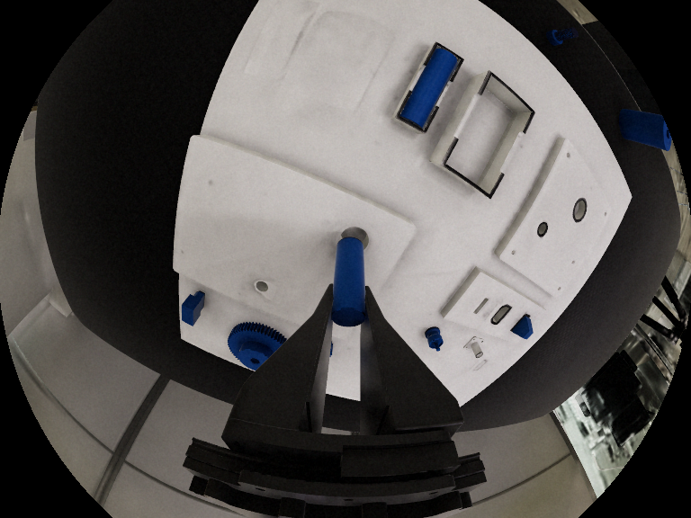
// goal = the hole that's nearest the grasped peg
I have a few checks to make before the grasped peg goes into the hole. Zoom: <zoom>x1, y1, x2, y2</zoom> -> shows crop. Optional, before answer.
<zoom>280, 170, 440, 330</zoom>
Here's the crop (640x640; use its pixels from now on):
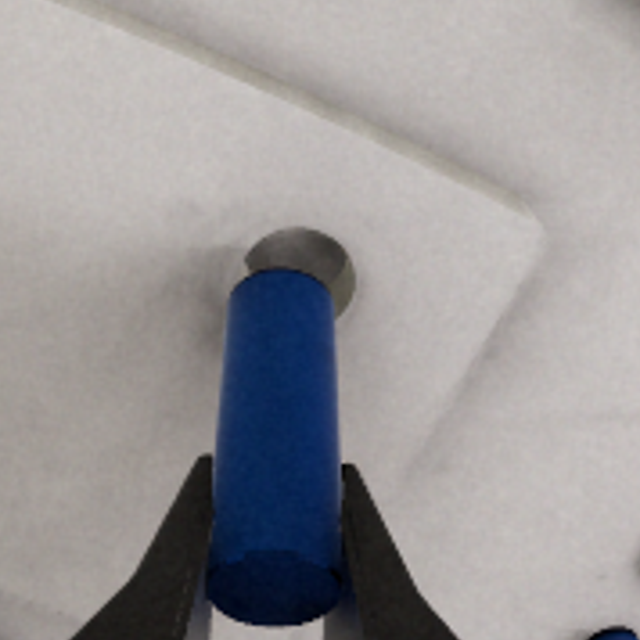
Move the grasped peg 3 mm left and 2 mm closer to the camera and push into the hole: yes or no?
No. That move goes the wrong way. Swing the grasped peg's back end 14° closer to the camera, pivoting on its leading end. Shift the grasped peg 3 mm right and 2 mm closer to the camera. Then guide it straight in.
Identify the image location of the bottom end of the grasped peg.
(280, 308)
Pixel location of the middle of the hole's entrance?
(297, 282)
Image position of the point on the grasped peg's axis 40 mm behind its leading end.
(275, 528)
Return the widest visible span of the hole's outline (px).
115 px
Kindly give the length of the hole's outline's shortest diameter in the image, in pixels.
104 px
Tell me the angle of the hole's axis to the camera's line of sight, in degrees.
24°
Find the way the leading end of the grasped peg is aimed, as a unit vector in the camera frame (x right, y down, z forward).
[0.03, -0.68, 0.73]
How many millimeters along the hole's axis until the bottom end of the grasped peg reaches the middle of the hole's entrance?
4 mm
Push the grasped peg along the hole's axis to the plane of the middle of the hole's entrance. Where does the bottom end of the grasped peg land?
(280, 296)
